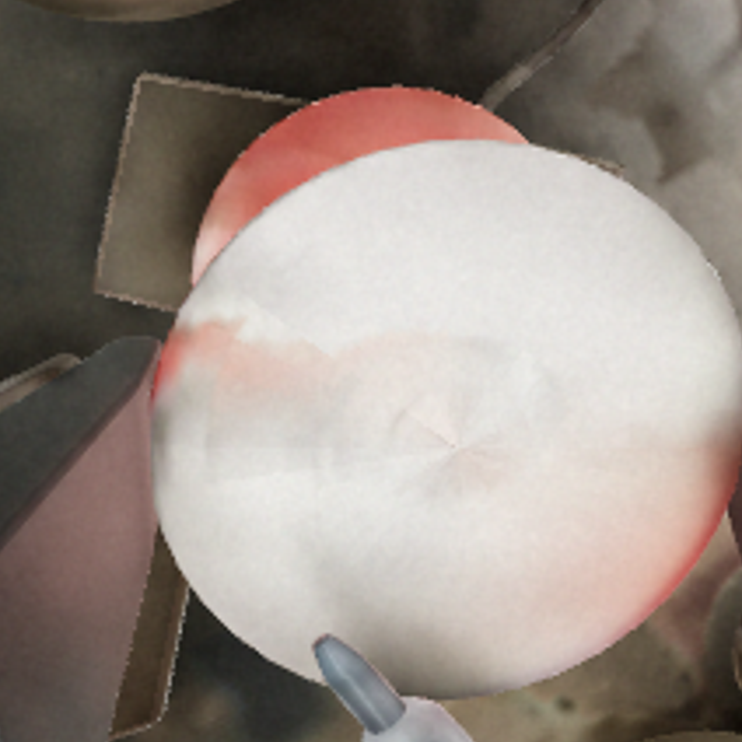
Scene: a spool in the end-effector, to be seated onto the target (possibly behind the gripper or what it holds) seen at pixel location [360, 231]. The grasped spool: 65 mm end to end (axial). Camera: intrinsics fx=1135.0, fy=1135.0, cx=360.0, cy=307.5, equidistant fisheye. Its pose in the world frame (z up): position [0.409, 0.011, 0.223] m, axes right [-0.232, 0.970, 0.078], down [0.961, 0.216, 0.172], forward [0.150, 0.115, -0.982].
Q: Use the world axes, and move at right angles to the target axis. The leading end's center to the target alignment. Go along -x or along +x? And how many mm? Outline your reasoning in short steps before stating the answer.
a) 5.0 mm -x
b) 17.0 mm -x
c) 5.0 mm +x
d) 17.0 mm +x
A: Move right ≈ -3.2 mm, along [-0.23, 0.97, 0.00]
Move toward the bottom of the picture ≈ -5.9 mm, along [0.97, 0.23, 0.00]
x: -3.2 × -0.23 + -5.9 × 0.97 = -5.0 mm
Answer: a
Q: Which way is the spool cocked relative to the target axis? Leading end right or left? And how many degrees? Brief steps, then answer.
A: Leading end at (387, 277)
50 mm back along its center line: (428, 394)
If it were straight, that would be at (437, 349)
The difference has a component of 7.4 px left
At about 9.7 px/mm, that's 7.4 / 9.7 = 0.8 mm
Its tail end leans asin(0.8 / 50) = 1° that way, so its leading end points right
Answer: right, 1 deg
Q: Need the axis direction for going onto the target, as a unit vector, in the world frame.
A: [0.00, 0.00, -1.00]
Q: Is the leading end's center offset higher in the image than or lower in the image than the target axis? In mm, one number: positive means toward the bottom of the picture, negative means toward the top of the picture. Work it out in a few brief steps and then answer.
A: Leading end at (387, 277), target at (360, 231)
Gap along the axis ≈ 8.4 mm
Pushed straight on, it lands at (381, 269)
Its miss has a component of 38.7 px toward the bottom of the picture
Scale that way ≈ 6.55 px/mm
Offset = 38.7 / 6.55 = 5.9 mm
Answer: 5.9
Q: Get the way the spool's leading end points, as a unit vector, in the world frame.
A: [-0.09, -0.01, -1.00]
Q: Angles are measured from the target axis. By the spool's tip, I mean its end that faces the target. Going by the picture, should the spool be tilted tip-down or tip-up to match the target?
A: tip-down
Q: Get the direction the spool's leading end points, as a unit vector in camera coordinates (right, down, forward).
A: [-0.06, -0.26, 0.96]
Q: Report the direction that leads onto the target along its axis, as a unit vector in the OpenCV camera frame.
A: [-0.08, -0.17, 0.98]
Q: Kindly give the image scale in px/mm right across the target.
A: 6.6
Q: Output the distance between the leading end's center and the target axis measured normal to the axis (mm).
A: 6.7 mm
